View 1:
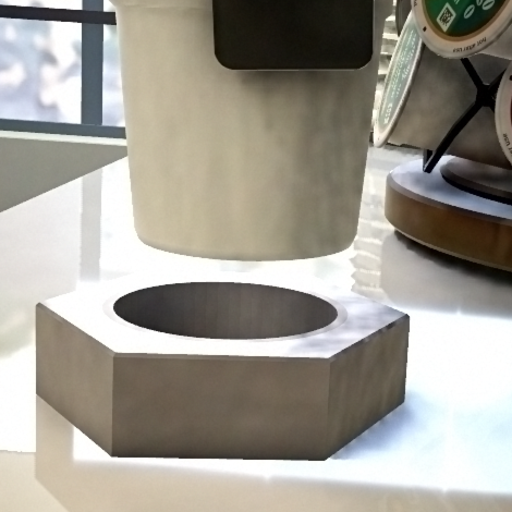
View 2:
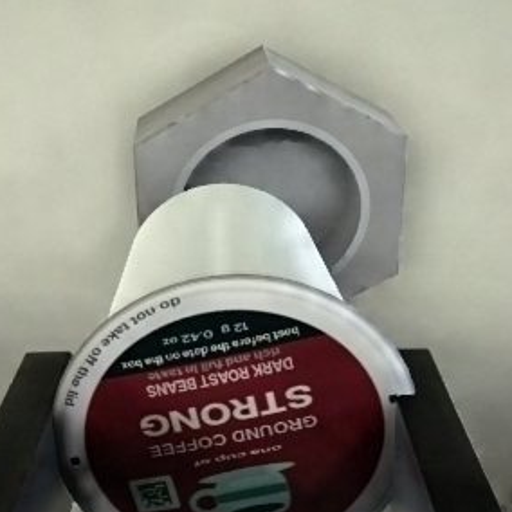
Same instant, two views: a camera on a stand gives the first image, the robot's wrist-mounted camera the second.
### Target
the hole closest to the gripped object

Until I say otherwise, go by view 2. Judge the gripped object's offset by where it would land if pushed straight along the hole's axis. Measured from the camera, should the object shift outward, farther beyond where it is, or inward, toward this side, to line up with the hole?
Inward

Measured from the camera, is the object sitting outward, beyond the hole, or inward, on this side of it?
Outward

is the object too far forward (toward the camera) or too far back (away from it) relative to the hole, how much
too far back, 1.4 mm

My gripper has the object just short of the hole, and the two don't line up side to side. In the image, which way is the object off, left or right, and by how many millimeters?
Left, 11.5 mm
